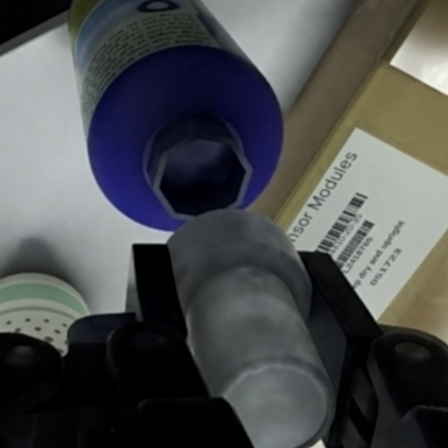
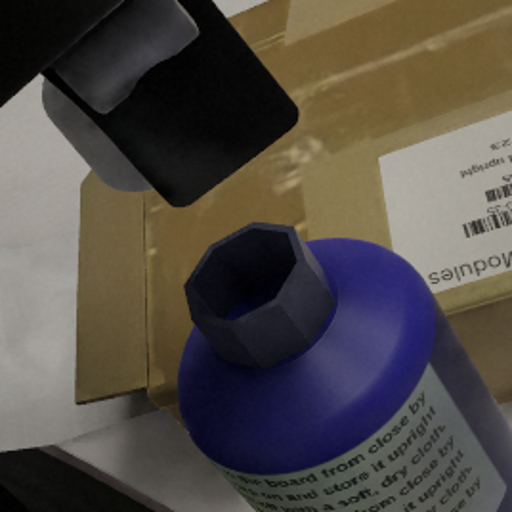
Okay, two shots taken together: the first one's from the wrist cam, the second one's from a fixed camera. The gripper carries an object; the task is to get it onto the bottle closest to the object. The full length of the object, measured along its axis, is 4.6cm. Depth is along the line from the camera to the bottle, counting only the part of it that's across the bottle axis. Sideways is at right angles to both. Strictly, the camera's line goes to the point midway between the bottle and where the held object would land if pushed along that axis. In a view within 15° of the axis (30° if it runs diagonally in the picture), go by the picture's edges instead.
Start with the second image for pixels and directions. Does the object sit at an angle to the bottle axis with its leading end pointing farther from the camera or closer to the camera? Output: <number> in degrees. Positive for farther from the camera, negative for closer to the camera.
3

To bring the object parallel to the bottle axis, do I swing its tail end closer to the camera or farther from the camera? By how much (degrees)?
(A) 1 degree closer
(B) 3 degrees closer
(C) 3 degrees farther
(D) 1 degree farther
C

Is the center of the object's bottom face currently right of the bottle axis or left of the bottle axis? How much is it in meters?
0.0057 m right

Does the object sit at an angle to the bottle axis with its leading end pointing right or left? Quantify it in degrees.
3 degrees right

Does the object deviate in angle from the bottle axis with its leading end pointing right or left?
right
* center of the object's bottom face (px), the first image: (226, 274)
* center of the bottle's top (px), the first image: (202, 179)
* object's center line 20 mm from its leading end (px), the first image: (244, 325)
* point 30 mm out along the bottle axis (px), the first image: (230, 240)
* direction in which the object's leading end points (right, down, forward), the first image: [-0.01, -0.41, 0.91]
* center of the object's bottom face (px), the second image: (172, 116)
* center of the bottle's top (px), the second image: (242, 272)
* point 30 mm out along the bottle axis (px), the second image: (152, 151)
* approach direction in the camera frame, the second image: [0.51, 0.62, 0.60]
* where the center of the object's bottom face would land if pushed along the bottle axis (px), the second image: (272, 257)
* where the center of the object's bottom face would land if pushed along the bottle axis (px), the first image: (195, 201)

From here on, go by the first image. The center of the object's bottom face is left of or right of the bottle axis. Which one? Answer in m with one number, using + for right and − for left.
-0.0035

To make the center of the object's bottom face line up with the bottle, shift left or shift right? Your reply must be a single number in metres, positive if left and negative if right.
-0.0035
